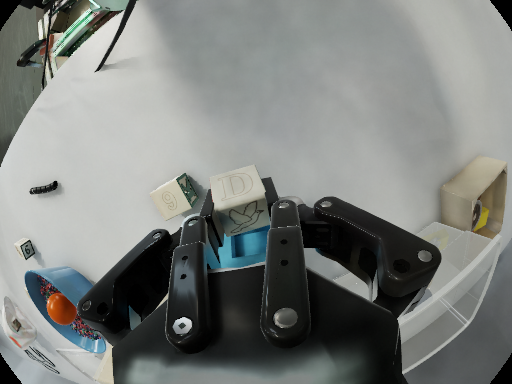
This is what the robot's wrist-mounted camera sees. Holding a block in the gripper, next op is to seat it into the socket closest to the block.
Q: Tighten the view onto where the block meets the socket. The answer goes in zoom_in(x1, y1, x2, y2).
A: zoom_in(170, 150, 310, 290)
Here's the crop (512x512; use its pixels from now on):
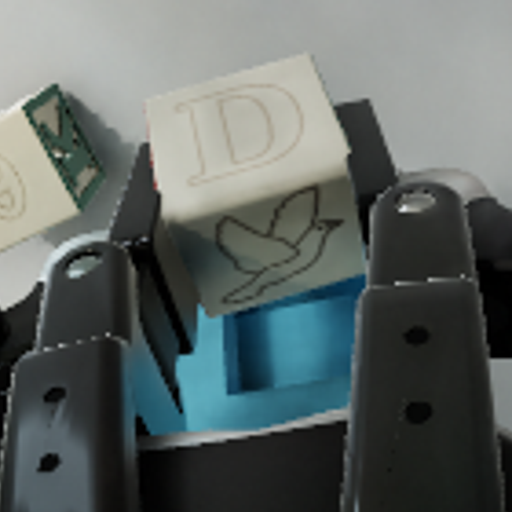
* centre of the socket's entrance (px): (297, 320)
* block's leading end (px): (273, 237)
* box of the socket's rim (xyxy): [220, 251, 386, 396]
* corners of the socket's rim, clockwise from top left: (220, 280), (360, 251), (386, 366), (225, 396)
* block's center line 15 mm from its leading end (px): (258, 186)
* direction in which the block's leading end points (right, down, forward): [0.14, 0.68, 0.72]
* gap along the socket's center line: 22.4 mm
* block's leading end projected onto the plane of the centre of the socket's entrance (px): (295, 308)

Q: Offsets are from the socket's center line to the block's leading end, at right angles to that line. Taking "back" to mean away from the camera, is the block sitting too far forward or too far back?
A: too far back

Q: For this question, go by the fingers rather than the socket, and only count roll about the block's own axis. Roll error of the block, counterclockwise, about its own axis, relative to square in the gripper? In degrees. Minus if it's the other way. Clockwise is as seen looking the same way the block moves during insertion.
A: 8

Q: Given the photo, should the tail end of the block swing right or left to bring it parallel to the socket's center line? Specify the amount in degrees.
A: 0°

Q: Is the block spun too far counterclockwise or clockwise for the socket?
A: Counterclockwise

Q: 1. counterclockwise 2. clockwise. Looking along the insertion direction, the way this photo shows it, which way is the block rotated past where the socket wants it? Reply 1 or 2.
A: 1

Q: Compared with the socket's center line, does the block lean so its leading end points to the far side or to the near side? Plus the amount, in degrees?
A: far side, 6°

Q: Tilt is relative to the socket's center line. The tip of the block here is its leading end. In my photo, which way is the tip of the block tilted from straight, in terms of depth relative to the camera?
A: Away from the camera
